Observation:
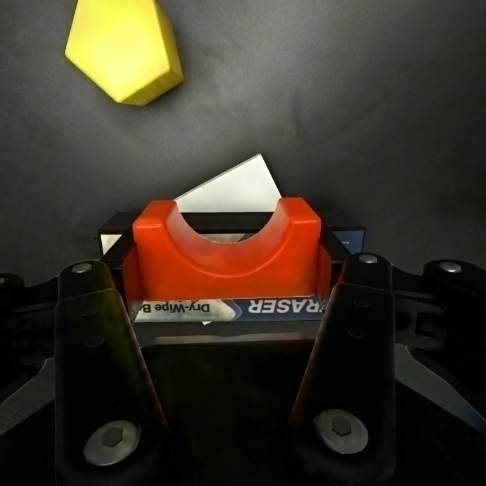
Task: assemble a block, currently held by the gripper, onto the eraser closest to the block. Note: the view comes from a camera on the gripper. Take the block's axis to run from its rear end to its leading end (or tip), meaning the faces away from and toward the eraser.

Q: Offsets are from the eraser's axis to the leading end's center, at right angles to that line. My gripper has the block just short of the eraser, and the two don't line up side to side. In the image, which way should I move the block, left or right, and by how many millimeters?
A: Right, 1.8 mm
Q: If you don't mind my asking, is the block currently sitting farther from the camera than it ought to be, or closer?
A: closer
